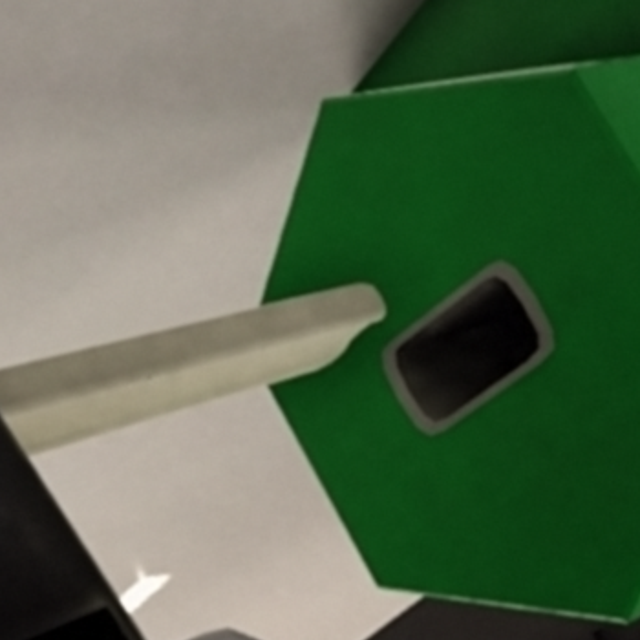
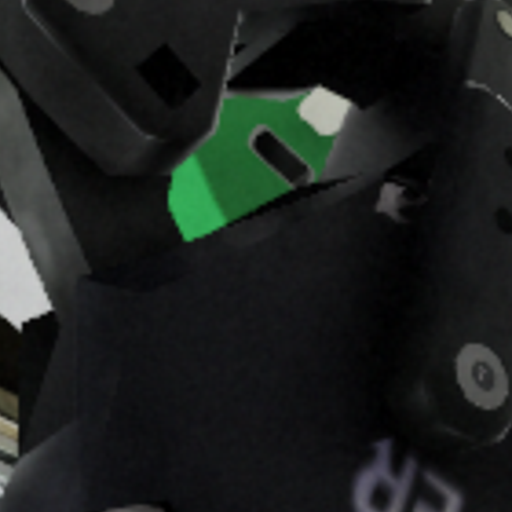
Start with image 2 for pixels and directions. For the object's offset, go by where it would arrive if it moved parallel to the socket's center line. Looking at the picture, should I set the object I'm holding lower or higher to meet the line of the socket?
lower
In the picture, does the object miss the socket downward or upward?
It misses upward in the picture.
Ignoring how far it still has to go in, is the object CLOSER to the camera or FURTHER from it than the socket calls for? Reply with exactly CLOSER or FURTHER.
FURTHER
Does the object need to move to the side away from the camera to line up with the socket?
No
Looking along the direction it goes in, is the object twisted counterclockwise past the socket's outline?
Yes.
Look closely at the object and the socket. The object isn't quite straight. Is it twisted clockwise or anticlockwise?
anticlockwise
